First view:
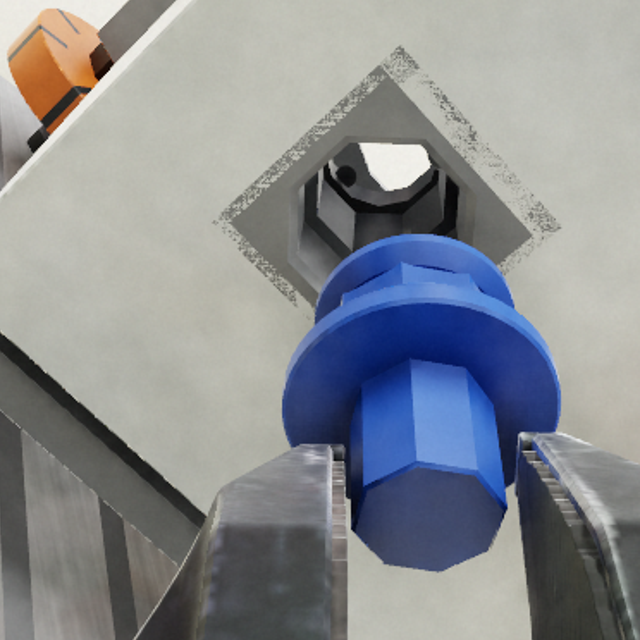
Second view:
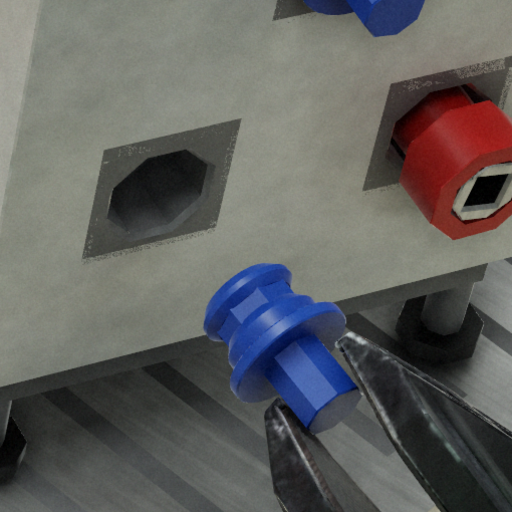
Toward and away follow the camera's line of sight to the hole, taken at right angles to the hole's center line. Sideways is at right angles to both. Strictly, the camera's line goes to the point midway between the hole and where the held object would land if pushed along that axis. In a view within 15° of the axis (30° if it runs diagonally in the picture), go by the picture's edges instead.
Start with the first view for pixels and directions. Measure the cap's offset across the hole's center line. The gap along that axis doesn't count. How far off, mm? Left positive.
-3 mm
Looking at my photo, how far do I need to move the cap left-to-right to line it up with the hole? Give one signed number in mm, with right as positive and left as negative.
-3 mm
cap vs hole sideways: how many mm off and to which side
3 mm, right
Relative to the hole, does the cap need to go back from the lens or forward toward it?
Back from the lens, 2 mm.
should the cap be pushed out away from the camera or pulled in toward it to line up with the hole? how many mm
pushed out away from the camera, 2 mm
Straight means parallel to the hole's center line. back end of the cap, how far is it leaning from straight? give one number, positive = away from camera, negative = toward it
+13°
